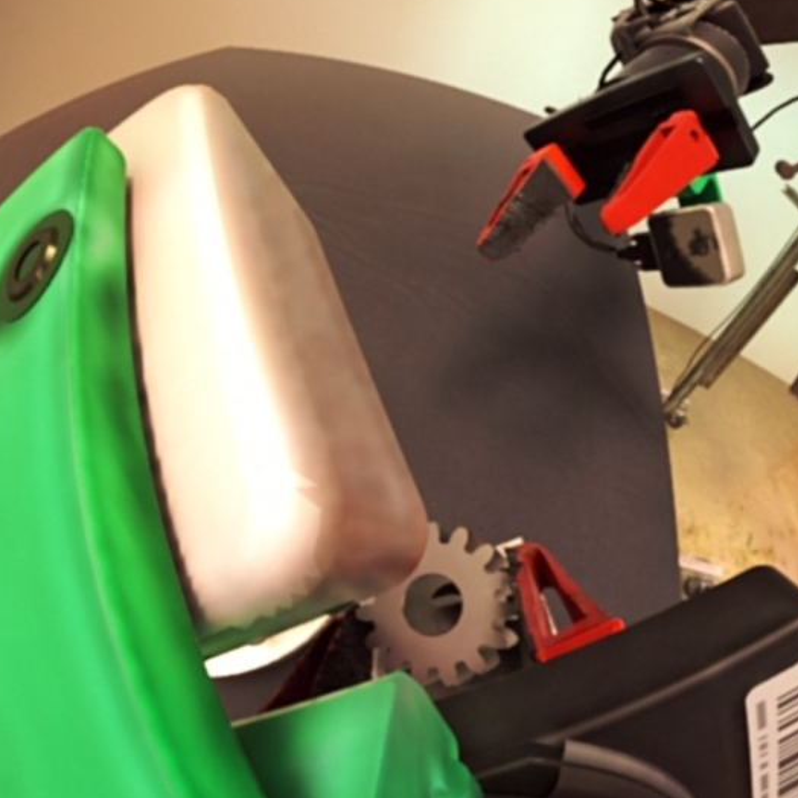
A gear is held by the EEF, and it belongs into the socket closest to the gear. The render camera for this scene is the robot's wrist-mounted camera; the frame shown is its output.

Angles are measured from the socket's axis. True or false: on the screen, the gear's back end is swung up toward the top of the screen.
False

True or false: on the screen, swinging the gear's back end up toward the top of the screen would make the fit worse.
False

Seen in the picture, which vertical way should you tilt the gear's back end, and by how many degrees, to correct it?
Up, 6.5°

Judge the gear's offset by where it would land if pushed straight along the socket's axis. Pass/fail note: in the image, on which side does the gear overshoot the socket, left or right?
Right

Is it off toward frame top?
Yes

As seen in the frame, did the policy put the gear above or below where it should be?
Above
